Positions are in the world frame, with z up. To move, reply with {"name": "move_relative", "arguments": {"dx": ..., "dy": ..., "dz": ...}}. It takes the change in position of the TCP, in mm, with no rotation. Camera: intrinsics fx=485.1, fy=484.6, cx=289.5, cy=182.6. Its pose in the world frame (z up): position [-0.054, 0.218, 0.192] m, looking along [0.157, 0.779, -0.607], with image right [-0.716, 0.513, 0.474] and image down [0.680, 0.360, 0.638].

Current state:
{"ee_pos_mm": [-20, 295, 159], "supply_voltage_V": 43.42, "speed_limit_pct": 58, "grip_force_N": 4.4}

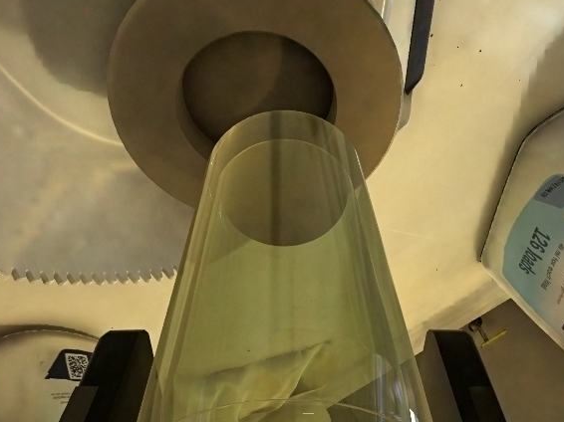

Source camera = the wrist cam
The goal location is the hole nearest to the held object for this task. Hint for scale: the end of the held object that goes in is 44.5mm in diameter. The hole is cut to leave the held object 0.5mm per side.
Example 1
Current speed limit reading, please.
58%

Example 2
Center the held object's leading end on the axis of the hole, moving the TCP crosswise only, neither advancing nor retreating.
{"name": "move_relative", "arguments": {"dx": -6, "dy": -17, "dz": -7}}
